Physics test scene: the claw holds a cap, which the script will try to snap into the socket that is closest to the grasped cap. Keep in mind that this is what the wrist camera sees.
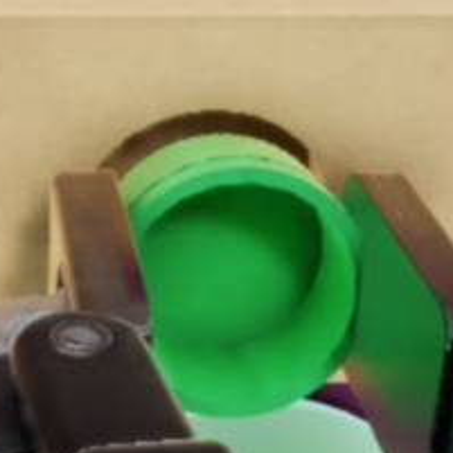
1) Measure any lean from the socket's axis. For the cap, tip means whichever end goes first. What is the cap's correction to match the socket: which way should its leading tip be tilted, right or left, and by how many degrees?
Right, 4 degrees

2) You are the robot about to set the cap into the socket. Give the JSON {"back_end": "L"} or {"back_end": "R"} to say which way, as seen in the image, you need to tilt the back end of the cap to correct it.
{"back_end": "L"}

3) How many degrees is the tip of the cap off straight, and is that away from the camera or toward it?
16°, away from the camera

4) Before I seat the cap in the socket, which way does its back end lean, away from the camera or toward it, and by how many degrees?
Toward the camera, by 16 degrees.
